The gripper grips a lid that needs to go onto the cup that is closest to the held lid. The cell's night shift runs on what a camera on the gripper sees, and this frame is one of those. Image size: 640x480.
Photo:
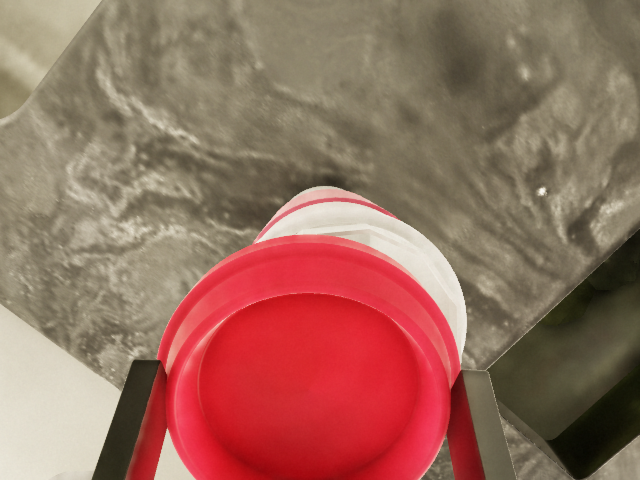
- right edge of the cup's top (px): x=464, y=333
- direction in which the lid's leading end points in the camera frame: [-0.01, -0.28, 0.96]
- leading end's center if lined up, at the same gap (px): x=347, y=358
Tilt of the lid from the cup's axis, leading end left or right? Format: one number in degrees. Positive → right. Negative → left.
1
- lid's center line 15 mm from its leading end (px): x=308, y=397
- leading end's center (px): x=309, y=369
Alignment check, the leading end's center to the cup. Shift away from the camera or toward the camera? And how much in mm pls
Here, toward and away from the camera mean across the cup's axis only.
2.5 mm toward
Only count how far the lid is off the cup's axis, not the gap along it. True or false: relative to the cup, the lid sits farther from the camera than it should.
True
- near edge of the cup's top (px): x=335, y=229
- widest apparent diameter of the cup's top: 237 px
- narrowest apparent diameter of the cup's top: 215 px
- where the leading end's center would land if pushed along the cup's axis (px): x=309, y=355
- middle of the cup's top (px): x=345, y=345
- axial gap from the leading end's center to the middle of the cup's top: 8.9 mm
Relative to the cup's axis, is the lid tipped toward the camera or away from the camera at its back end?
away
